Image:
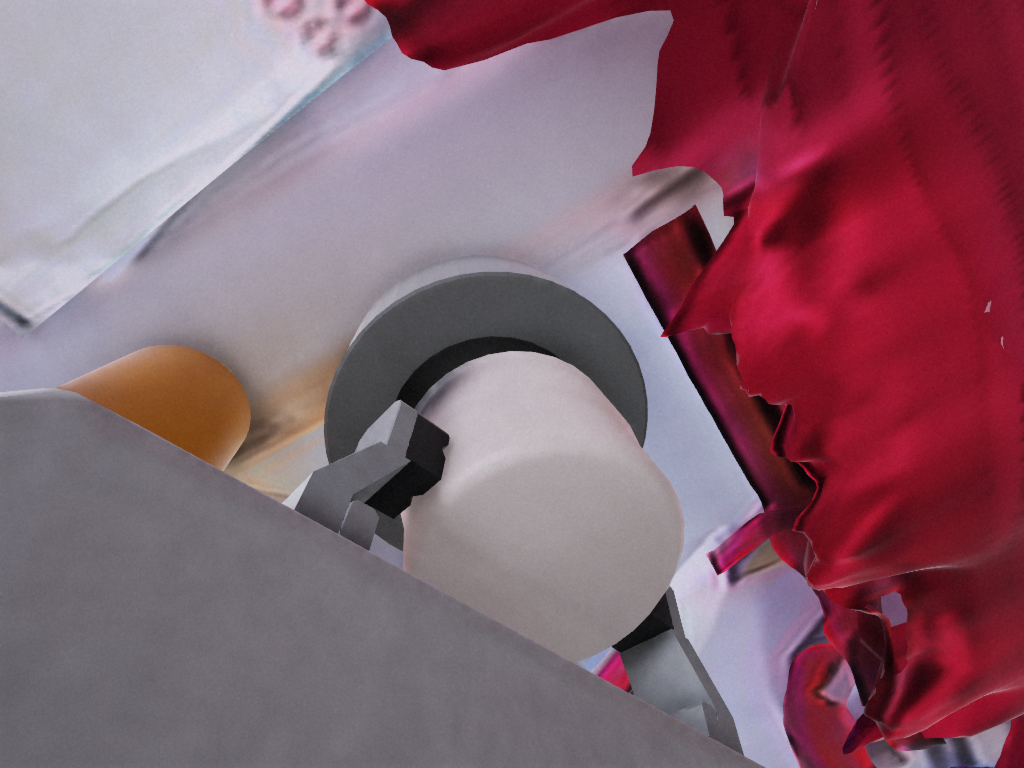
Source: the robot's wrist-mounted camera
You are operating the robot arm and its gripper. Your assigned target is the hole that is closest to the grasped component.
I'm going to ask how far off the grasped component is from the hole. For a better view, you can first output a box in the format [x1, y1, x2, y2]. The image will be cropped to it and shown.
[340, 230, 720, 610]
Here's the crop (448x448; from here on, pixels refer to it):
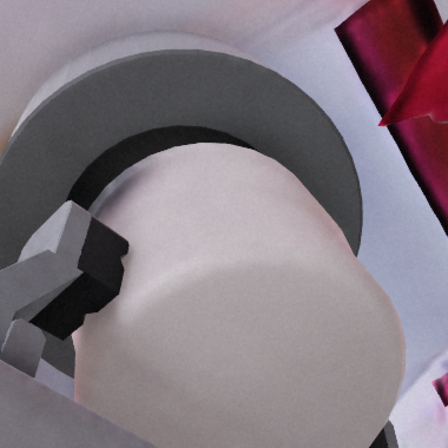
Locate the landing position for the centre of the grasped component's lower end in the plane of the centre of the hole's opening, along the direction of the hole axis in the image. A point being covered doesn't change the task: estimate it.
[193, 235]
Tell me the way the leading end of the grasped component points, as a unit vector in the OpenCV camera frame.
[-0.17, -0.37, 0.91]
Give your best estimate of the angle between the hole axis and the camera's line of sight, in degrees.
26°
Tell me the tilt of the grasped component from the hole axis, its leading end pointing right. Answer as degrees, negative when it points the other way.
-1
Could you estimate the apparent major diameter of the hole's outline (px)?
241 px
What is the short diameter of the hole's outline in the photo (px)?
217 px
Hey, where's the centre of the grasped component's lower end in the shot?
[202, 264]
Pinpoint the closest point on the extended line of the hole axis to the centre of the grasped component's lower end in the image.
[188, 272]
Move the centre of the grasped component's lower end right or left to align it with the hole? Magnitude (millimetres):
Left, 4.4 mm
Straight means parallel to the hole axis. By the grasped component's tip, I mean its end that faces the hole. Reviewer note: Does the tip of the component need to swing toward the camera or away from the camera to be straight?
The tip needs to swing 2° away from the camera.
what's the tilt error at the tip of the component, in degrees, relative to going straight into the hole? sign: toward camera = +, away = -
+2°
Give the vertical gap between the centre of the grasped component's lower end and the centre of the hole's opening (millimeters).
19.2 mm
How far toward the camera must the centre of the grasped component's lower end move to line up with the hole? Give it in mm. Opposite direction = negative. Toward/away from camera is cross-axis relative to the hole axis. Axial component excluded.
-1.1
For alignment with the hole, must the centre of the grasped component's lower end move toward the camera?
No
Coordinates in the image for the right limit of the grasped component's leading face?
[324, 227]
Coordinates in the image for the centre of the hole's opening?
[180, 242]
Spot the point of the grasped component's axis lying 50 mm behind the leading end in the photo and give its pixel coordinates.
[244, 385]
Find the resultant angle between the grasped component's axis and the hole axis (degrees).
2°
